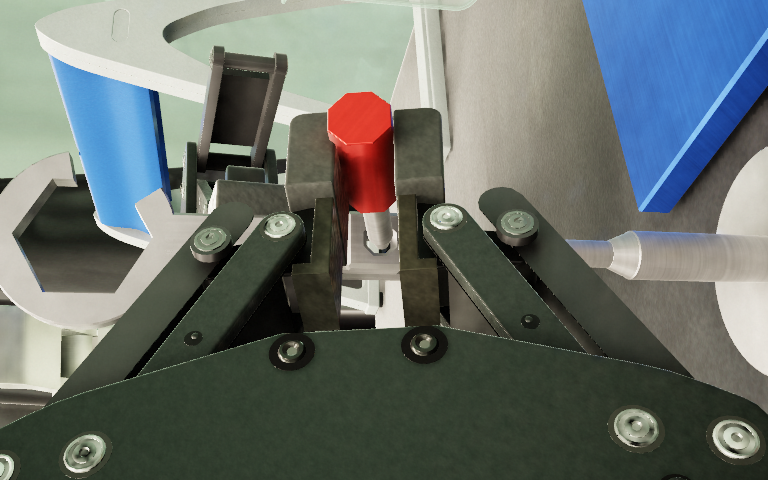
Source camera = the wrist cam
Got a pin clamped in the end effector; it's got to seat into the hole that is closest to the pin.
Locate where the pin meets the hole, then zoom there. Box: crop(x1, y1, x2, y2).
crop(350, 130, 490, 270)
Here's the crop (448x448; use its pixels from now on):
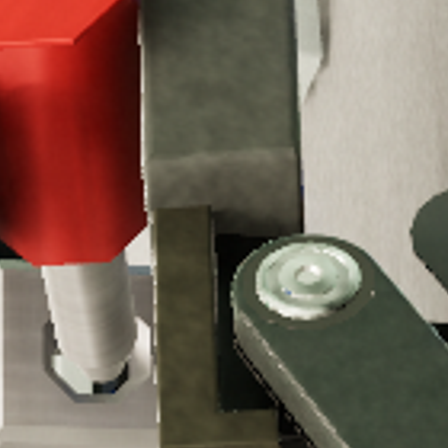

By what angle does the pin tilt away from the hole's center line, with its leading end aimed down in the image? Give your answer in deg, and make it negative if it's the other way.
+13

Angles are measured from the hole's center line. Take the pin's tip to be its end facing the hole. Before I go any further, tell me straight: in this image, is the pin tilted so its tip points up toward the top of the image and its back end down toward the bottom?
No
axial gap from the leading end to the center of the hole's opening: 2 mm
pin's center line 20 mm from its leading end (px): (73, 204)

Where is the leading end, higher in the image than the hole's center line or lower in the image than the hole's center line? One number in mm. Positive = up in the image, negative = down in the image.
-2

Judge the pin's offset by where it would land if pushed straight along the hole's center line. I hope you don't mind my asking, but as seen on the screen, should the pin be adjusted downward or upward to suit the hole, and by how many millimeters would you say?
Upward, 2 mm
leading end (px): (103, 364)

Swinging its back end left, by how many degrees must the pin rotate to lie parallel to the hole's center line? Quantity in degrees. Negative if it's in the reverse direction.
-16
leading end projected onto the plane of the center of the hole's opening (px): (95, 373)
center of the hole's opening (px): (96, 350)
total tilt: 21 deg
